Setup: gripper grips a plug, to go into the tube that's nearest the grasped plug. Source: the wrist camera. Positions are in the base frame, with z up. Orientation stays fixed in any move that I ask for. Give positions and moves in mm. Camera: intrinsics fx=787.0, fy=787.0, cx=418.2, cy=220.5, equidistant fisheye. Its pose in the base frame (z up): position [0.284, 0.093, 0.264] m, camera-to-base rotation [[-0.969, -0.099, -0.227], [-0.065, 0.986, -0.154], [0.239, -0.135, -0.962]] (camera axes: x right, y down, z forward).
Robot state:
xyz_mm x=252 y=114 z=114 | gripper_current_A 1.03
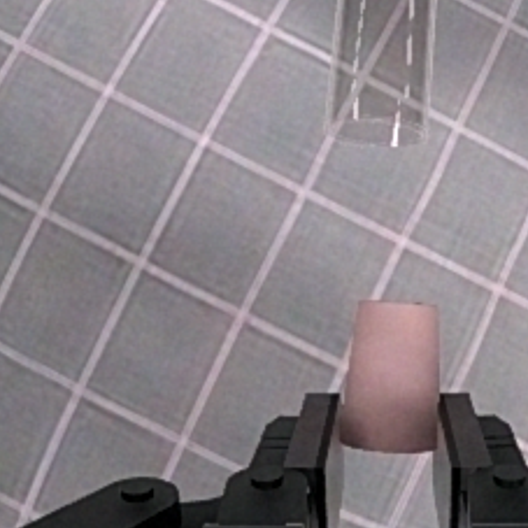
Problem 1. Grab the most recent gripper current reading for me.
1.03 A

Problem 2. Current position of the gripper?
x=252 y=114 z=114

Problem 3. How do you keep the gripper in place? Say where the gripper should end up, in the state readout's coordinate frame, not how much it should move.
x=252 y=114 z=114
